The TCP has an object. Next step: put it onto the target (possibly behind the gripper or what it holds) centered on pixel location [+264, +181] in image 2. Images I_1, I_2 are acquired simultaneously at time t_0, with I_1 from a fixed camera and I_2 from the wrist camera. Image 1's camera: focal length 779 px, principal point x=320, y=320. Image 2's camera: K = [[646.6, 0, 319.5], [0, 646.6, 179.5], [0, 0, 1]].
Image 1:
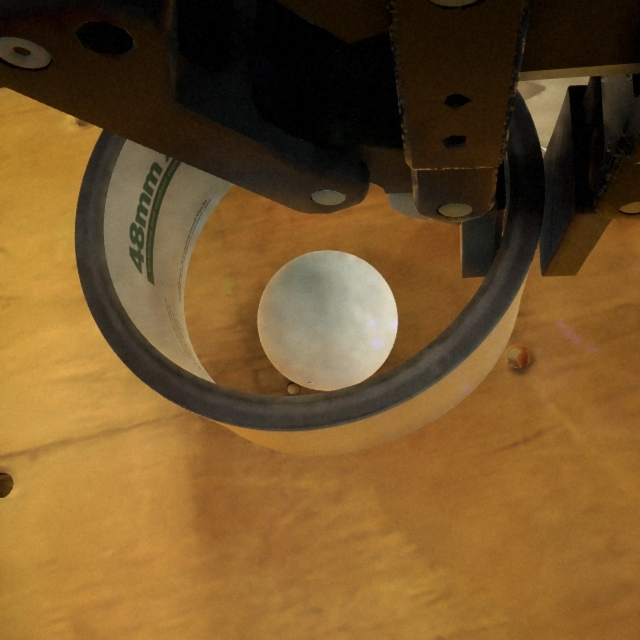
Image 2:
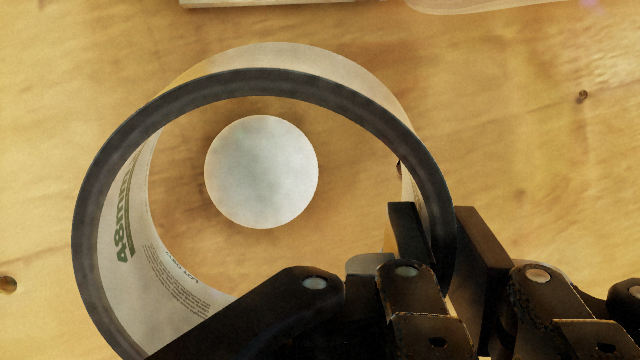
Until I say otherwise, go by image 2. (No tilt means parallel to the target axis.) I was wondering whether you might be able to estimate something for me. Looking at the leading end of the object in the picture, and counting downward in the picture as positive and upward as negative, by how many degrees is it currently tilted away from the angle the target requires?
-8.4°
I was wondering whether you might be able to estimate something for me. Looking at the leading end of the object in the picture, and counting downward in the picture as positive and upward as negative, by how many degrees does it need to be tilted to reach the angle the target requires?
+8.4°
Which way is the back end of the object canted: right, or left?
It's canted left.
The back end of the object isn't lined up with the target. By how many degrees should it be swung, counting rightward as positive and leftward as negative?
+7.9°
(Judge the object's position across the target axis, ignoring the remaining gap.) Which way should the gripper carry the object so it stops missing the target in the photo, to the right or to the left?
It should carry it to the left.
